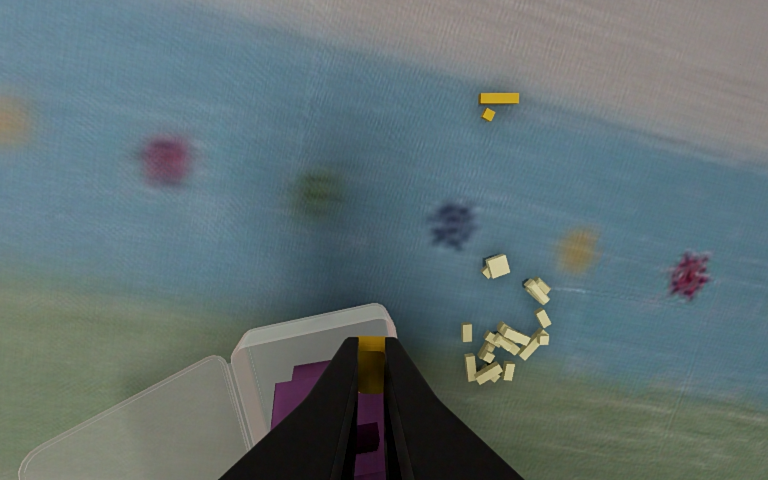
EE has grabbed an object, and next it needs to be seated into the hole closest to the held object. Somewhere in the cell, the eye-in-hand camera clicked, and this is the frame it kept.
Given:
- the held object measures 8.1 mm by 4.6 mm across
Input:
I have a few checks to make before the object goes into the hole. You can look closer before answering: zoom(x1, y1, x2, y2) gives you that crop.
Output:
zoom(280, 280, 480, 480)
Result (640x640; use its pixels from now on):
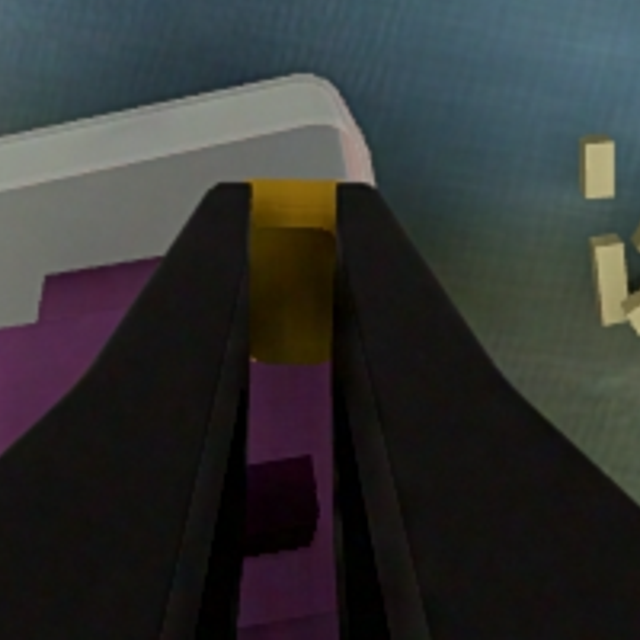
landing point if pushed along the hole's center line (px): (309, 485)
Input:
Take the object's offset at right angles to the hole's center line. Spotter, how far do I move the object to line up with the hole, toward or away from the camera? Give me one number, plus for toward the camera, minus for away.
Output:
+1.2 mm
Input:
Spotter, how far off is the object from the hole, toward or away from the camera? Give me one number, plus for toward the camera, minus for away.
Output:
-1.2 mm
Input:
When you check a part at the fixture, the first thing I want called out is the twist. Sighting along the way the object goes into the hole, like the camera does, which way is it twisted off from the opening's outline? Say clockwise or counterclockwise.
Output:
clockwise
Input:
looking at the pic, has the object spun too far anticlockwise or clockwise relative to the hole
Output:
clockwise
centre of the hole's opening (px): (247, 509)
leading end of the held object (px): (291, 348)
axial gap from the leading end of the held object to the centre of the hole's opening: 17.5 mm
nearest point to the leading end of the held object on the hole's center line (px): (224, 372)
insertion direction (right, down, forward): [0.08, 0.87, 0.49]
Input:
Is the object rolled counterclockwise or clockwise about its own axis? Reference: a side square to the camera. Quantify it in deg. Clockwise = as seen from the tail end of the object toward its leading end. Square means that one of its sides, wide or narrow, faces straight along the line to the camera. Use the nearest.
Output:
1 deg clockwise
